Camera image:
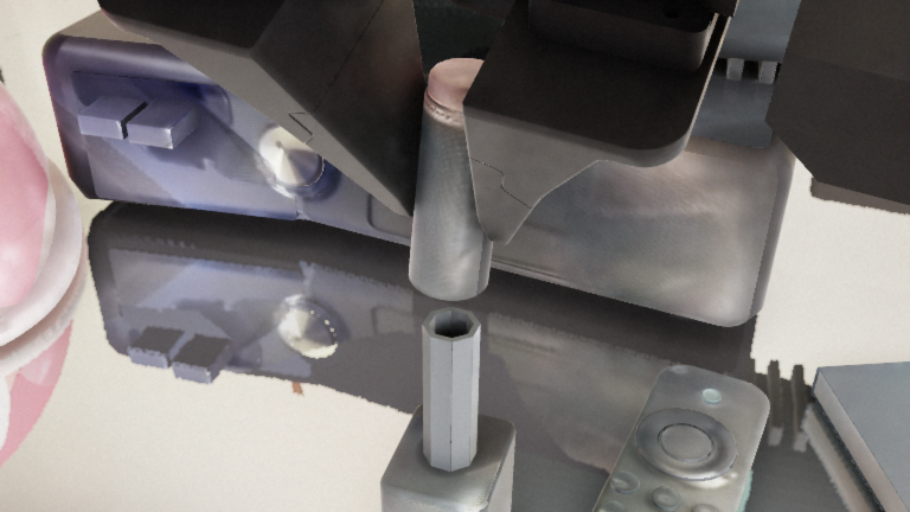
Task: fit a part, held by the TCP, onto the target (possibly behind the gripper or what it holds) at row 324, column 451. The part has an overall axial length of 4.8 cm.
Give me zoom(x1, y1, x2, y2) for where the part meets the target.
zoom(270, 70, 600, 400)
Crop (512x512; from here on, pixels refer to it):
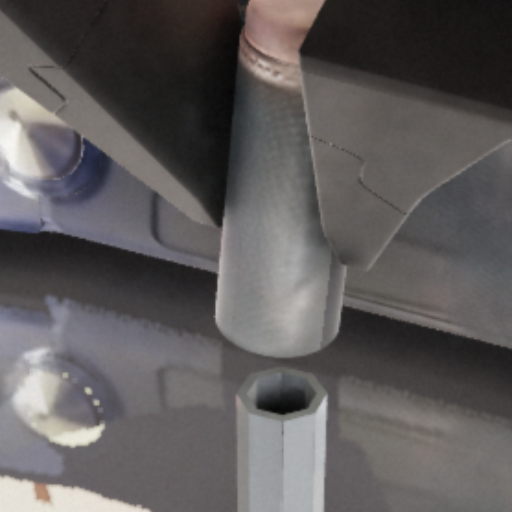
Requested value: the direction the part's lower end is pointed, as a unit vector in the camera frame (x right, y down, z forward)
[-0.09, 0.81, 0.58]
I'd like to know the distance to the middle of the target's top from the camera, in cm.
22.3 cm
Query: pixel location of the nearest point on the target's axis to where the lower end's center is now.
[282, 311]
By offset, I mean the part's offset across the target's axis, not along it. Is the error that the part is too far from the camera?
No
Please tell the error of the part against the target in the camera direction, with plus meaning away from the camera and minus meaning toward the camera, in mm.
-2 mm
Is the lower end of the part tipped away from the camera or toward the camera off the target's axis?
Away
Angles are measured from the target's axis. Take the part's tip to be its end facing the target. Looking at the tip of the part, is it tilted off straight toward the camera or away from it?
Away
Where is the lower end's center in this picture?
[277, 318]
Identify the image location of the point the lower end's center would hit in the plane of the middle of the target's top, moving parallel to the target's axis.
[276, 400]
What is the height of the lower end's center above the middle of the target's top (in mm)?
14 mm
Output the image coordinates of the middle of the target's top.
[281, 393]
